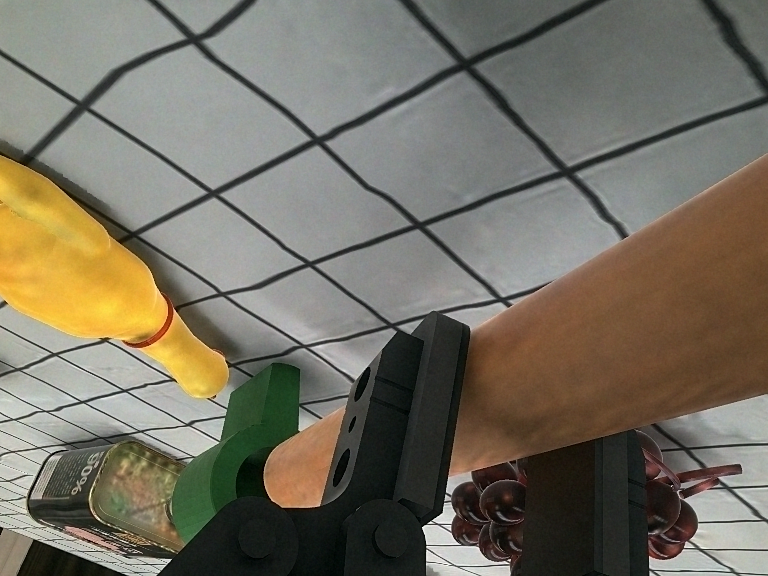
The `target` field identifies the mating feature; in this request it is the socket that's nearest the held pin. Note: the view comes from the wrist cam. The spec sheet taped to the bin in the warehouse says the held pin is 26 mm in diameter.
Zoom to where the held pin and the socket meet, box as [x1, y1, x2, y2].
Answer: [200, 390, 370, 560]
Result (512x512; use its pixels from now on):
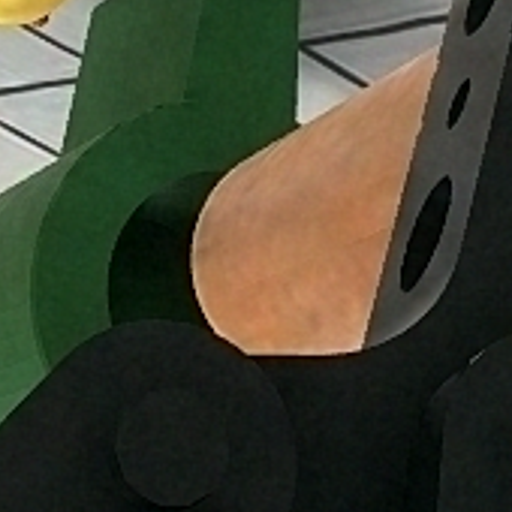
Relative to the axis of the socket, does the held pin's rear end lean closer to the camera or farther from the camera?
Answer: closer
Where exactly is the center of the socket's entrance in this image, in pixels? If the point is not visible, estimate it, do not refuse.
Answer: [221, 289]
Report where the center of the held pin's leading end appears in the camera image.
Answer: [300, 259]
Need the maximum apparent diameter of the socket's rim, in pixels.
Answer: 243
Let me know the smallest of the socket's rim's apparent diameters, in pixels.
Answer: 222
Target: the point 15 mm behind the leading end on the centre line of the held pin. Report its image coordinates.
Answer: [335, 244]
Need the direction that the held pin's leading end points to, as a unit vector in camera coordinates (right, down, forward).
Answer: [-0.35, 0.31, 0.88]
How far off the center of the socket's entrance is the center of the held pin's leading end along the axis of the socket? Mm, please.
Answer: 25 mm
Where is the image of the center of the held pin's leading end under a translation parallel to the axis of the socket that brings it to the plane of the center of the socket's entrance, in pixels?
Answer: [221, 290]
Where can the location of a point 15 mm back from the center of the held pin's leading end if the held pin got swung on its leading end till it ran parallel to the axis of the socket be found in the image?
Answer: [355, 238]
